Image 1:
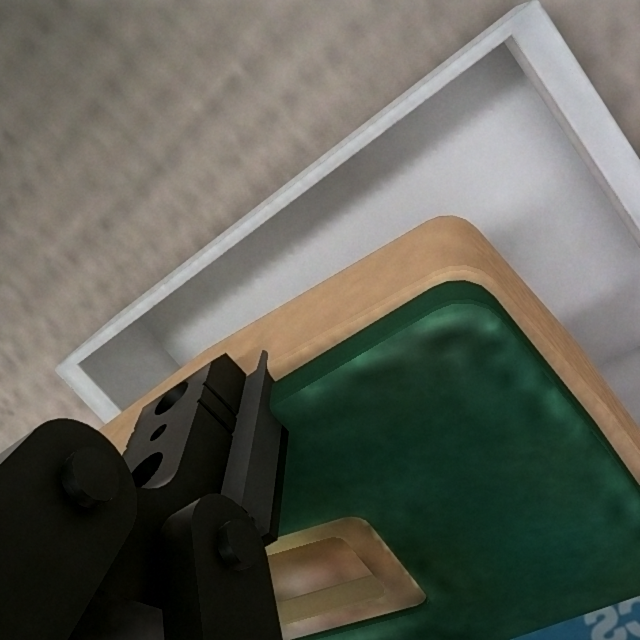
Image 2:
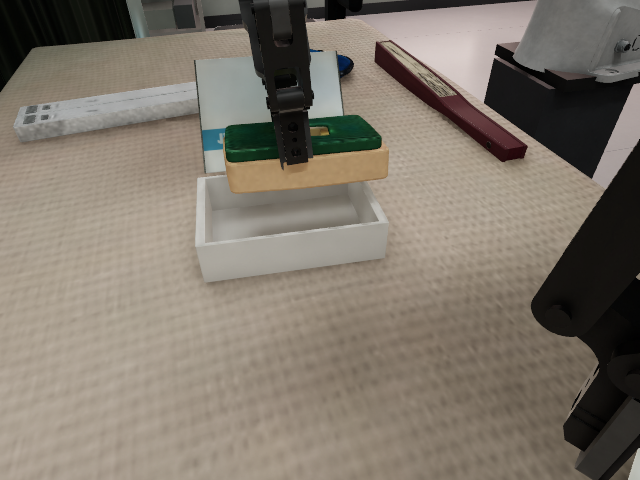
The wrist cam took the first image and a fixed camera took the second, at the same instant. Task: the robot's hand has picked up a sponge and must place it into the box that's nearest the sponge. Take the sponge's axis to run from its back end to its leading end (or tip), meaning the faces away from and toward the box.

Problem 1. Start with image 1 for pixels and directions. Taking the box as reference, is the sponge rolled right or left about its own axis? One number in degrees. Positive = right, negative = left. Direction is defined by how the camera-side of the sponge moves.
+1

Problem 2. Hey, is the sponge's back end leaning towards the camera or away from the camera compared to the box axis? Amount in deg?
6 degrees away

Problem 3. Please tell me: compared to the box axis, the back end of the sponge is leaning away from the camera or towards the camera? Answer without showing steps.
Away

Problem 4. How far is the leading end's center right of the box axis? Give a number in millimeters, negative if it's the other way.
-7

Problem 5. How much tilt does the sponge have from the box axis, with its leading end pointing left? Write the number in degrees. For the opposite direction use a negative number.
+7

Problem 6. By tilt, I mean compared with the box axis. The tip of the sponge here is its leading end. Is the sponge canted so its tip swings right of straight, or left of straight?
Left

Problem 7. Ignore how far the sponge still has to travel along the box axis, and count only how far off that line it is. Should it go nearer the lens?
Yes
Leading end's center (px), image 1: [319, 464]
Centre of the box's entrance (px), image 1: [377, 375]
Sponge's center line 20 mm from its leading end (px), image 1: [311, 540]
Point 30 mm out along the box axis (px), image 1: [362, 449]
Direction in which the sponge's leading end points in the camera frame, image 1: [0.08, -0.51, 0.86]
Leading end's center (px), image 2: [303, 170]
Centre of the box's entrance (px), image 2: [286, 197]
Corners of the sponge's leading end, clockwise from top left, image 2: [227, 161], [365, 148], [390, 180], [225, 197]
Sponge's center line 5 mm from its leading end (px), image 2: [302, 163]
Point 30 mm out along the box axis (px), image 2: [284, 163]
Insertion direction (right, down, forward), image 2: [0.01, 0.77, 0.64]
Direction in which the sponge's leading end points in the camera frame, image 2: [0.04, 0.86, 0.51]
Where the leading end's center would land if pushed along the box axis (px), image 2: [304, 193]
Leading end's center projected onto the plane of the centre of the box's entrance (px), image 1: [335, 412]
